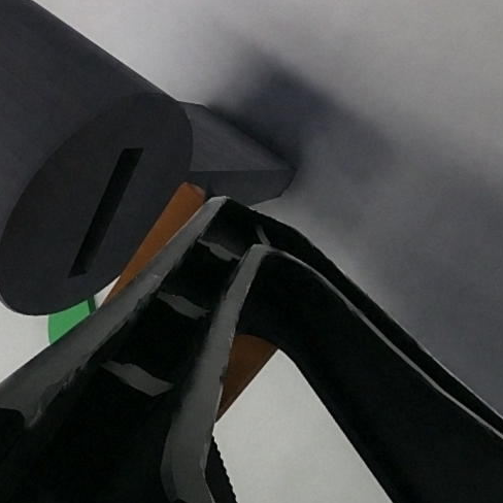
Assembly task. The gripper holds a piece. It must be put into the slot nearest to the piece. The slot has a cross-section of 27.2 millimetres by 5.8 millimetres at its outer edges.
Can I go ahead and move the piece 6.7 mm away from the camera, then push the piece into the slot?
Not yet. Swing the piece's back end 3° up in the image and 4° away from the camera, pivoting on its leading end. Turn it 11° counterclockwise, as seen from its back end. Then make that move, and slide it straight in.
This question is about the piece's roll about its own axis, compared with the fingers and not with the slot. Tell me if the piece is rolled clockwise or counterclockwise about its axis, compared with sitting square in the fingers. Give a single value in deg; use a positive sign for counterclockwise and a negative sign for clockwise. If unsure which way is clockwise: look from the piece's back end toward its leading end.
-12
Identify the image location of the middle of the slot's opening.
(103, 216)
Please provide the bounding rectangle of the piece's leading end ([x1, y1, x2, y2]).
[95, 180, 196, 312]
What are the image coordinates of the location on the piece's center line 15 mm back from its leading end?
(209, 313)
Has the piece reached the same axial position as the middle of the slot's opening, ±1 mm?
No
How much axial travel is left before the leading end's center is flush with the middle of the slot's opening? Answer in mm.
13.2 mm
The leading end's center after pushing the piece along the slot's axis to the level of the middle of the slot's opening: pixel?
(89, 202)
